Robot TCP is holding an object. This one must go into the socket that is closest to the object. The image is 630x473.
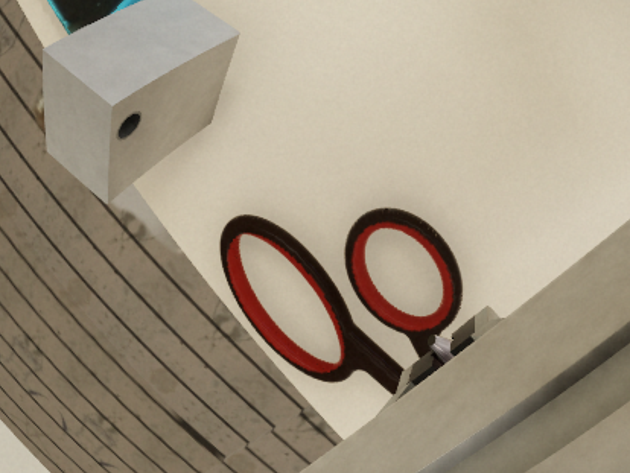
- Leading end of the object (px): (431, 340)
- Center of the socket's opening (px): (129, 125)
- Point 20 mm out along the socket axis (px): (172, 160)
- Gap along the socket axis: 116.0 mm
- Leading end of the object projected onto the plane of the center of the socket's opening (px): (134, 111)
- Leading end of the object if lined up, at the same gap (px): (421, 350)
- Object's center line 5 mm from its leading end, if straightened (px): (444, 349)

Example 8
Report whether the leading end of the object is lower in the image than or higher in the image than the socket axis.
Higher

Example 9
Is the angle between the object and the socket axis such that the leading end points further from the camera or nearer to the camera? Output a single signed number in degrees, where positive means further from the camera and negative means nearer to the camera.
-29.8

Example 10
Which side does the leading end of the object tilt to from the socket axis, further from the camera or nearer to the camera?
Nearer

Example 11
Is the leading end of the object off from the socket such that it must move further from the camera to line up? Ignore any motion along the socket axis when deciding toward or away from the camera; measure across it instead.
Yes
